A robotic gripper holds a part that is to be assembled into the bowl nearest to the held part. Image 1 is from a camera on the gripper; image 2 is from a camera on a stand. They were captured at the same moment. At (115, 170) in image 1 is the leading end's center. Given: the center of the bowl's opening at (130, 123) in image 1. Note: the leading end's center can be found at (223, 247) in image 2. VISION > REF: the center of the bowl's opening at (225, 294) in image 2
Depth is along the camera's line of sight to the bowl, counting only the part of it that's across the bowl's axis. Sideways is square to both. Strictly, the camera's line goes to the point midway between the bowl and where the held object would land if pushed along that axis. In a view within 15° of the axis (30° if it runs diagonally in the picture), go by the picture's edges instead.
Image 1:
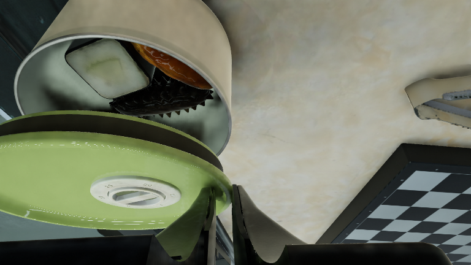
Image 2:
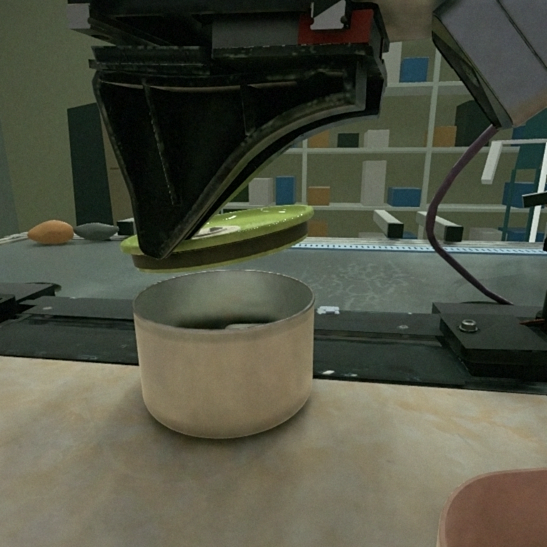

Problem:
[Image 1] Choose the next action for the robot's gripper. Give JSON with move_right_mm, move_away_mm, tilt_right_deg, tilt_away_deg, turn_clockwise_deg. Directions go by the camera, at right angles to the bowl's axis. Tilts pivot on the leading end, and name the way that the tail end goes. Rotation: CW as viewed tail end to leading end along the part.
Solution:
{"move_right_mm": 0.0, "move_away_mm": -0.6, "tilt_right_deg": -7, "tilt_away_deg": -7, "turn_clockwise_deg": 0}
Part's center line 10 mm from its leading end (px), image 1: (112, 189)
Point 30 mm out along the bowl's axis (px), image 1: (116, 168)
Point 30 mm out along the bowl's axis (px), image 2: (224, 249)
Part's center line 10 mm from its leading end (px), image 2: (220, 232)
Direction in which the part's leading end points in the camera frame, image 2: [0.17, 0.95, 0.25]
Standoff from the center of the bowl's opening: 30.8 mm
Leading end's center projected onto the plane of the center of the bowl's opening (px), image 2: (225, 294)
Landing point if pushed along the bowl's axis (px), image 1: (130, 124)
